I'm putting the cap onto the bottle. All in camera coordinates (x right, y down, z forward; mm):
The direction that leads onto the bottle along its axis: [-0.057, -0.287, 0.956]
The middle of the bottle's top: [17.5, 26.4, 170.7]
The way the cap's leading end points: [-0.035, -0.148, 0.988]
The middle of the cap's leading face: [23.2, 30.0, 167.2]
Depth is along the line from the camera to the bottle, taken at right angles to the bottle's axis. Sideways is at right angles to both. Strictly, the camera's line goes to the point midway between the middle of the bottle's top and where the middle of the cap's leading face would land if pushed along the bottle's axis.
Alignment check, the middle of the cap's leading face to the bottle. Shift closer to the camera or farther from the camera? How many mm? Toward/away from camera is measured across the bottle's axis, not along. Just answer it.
4.2 mm closer
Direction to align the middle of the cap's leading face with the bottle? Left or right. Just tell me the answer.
Left
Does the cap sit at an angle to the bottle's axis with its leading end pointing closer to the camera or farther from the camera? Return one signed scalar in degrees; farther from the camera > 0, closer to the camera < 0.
+8.1
